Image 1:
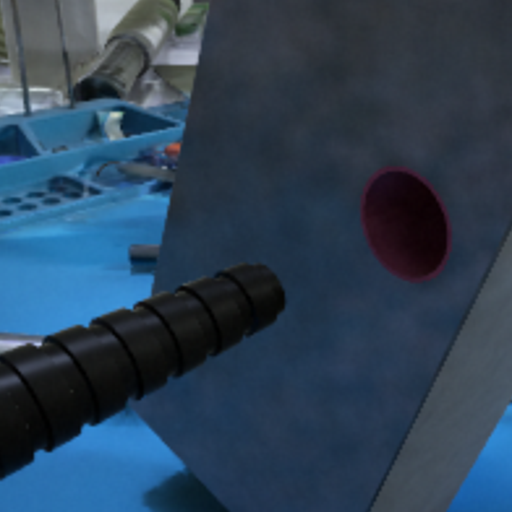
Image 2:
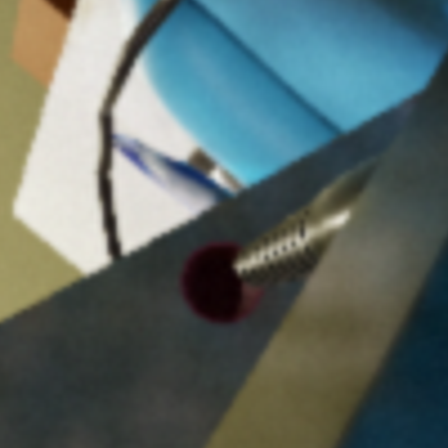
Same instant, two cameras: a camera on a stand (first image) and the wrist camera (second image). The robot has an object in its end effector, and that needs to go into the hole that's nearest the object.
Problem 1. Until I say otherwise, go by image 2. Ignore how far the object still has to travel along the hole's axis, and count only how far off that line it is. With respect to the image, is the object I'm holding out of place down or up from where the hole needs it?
up
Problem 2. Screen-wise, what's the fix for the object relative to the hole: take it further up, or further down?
Take it further down on the screen.
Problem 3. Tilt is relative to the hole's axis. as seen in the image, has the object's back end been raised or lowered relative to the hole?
it's been raised.
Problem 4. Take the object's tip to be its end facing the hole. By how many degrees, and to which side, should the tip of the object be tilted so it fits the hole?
7.0° to the right
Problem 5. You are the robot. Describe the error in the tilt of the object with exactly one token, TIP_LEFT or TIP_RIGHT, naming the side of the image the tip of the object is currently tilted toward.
TIP_LEFT
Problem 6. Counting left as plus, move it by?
1.4 mm
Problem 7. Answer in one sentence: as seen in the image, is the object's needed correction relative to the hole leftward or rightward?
Its needed correction is leftward.
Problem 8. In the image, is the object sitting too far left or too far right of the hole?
Right
